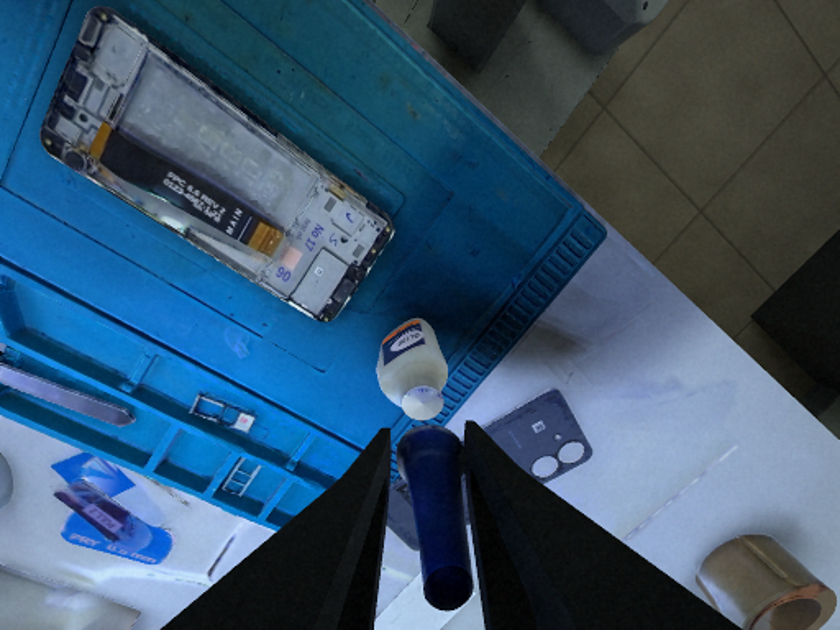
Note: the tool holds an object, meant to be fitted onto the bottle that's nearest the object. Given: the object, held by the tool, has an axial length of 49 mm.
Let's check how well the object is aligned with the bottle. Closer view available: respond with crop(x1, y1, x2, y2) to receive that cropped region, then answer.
crop(300, 240, 690, 630)
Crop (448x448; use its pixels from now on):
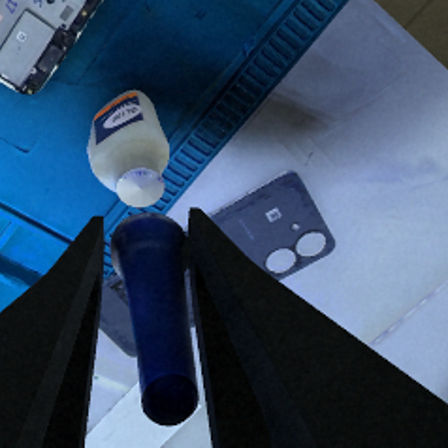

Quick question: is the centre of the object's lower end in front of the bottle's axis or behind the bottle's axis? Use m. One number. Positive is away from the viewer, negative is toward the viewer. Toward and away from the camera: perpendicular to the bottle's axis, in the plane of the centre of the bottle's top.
+0.0001

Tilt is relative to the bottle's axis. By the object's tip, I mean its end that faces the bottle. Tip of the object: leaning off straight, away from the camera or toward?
Away

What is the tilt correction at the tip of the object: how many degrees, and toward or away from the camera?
10° toward the camera

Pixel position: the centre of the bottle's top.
(140, 188)

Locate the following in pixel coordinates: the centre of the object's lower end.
(148, 244)

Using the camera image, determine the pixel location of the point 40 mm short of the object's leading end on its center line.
(166, 365)

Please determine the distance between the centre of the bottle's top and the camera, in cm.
14.1 cm

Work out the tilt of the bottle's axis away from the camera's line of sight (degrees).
33 degrees

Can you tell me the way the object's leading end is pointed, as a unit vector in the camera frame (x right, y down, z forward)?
[-0.05, -0.14, 0.99]

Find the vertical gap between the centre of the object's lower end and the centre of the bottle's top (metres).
0.0289 m

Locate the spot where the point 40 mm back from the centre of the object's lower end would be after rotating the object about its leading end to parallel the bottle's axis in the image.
(171, 392)

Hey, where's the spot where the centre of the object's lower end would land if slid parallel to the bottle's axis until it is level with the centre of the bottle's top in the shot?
(139, 188)
